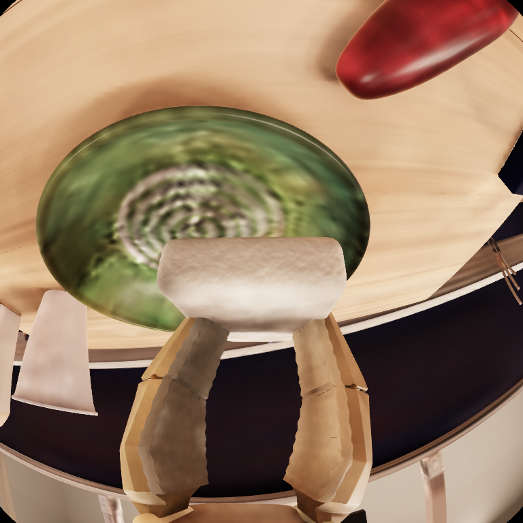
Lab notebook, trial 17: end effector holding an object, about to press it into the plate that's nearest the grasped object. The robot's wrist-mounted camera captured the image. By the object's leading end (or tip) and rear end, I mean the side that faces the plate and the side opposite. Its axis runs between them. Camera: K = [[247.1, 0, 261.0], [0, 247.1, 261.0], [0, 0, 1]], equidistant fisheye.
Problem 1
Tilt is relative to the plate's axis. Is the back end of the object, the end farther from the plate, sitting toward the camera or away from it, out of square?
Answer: Away from it
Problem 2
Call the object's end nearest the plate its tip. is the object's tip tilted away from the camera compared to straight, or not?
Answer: no
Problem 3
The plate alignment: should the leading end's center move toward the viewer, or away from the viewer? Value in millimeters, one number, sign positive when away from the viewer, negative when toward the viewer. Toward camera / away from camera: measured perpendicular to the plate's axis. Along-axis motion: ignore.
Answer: 12.9
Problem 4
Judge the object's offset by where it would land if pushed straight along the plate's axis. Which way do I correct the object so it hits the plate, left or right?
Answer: left
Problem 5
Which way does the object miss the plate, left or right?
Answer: right
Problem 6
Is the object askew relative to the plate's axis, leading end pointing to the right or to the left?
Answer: Right
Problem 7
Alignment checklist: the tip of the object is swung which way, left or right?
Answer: right
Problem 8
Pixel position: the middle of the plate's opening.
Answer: (201, 279)
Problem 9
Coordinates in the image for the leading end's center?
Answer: (254, 287)
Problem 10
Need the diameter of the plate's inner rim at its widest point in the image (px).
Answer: 317 px
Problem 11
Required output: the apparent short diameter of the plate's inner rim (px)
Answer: 208 px
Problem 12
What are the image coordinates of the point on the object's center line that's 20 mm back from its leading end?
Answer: (254, 324)
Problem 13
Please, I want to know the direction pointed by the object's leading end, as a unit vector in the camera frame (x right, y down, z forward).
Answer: [0.00, -0.89, 0.45]
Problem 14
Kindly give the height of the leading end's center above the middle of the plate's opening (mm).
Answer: 15.8 mm
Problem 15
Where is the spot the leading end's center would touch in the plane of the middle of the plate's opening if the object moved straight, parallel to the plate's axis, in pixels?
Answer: (250, 262)
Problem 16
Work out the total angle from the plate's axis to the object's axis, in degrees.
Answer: 11 deg
